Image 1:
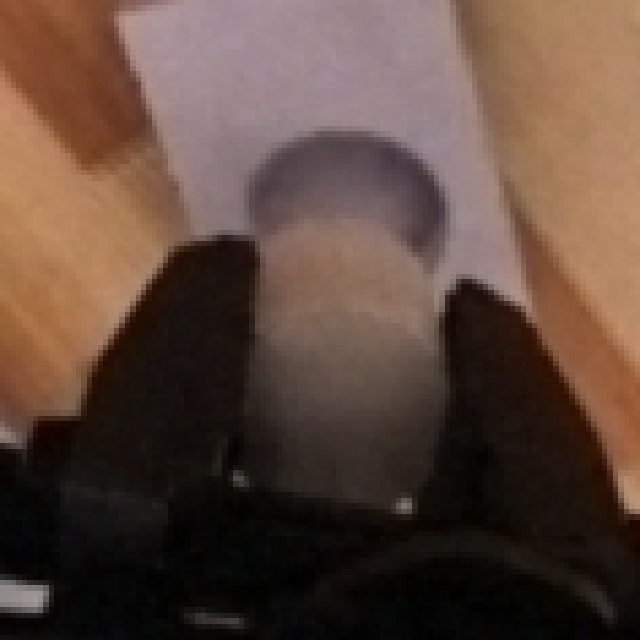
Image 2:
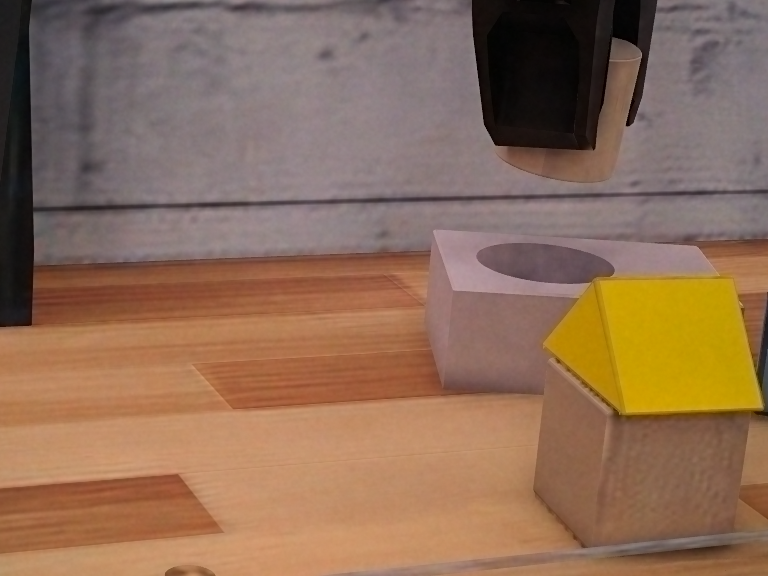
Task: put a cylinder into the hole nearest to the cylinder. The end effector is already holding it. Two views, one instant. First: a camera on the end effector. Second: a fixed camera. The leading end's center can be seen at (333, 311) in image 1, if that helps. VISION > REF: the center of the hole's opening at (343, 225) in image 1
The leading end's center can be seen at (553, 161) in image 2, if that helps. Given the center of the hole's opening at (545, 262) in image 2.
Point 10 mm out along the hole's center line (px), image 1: (341, 257)
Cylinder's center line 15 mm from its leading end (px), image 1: (334, 361)
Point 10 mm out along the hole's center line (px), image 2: (550, 221)
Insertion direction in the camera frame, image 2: [-0.09, 0.95, 0.29]
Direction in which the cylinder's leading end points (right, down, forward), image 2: [-0.18, 0.92, 0.35]
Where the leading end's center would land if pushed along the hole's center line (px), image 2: (542, 261)
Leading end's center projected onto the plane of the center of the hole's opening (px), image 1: (338, 230)
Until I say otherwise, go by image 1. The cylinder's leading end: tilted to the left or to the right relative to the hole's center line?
Left
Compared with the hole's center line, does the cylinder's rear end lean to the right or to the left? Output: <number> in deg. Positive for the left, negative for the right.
-2
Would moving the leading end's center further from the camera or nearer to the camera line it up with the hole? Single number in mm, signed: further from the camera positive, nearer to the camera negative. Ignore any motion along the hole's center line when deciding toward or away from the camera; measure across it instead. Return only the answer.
-0.8
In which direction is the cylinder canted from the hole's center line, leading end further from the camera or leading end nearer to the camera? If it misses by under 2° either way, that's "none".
Further
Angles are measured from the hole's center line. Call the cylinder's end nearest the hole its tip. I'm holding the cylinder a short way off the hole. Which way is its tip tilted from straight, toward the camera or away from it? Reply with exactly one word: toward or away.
away
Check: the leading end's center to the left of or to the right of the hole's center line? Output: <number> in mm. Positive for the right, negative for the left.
-0.6
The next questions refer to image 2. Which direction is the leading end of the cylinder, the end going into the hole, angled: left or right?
left
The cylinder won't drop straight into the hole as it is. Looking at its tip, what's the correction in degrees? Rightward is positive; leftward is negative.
+6°
